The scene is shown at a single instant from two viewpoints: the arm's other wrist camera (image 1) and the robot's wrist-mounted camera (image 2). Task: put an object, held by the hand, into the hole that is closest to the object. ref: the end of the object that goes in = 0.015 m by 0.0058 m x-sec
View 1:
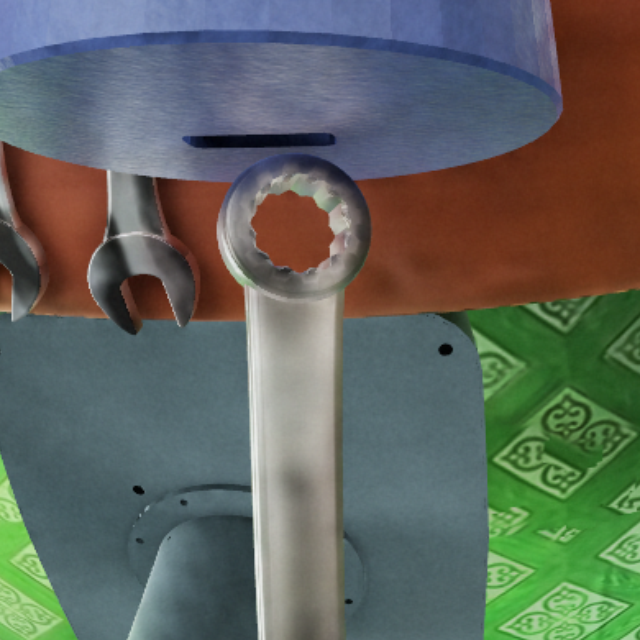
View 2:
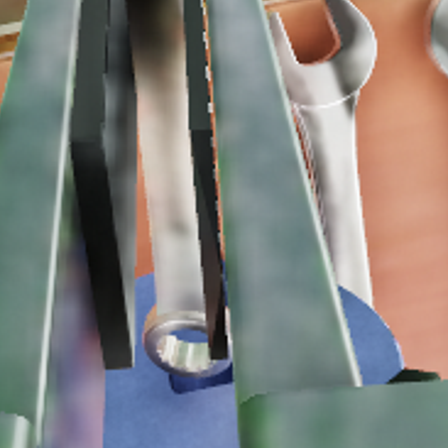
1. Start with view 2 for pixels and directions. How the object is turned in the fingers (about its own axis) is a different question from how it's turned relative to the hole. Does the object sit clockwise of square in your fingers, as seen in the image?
Yes

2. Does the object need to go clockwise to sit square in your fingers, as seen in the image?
No

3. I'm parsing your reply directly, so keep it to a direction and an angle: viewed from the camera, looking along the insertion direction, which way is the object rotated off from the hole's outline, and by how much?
clockwise 18.8°

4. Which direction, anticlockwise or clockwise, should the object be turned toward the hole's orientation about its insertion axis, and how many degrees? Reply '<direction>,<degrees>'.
anticlockwise,18.8

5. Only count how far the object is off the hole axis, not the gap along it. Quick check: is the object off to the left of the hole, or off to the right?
It's off to the left.

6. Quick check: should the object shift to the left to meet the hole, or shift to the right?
It should shift to the right.

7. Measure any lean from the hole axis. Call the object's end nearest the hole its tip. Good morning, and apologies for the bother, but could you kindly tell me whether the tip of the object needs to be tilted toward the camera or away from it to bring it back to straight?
Toward

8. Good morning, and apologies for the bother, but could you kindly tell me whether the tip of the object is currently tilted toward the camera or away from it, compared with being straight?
Away

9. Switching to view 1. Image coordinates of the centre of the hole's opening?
[259, 141]

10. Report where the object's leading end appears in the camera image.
[293, 157]

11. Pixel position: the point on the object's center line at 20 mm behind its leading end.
[296, 356]

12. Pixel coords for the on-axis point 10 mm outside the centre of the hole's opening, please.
[259, 238]

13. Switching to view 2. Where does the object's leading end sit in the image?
[194, 367]

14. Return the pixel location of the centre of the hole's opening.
[216, 372]

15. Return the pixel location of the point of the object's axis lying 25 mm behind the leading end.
[181, 257]

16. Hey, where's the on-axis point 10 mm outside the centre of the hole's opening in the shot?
[211, 325]

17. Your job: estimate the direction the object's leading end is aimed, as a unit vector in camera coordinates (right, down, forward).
[0.06, 0.73, 0.68]

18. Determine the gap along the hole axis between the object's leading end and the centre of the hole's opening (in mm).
1.7

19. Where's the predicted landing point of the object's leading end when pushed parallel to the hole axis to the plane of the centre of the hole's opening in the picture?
[195, 375]

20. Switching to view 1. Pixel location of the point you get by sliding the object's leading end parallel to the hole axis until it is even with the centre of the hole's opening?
[293, 140]

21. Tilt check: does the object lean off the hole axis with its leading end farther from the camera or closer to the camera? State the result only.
farther
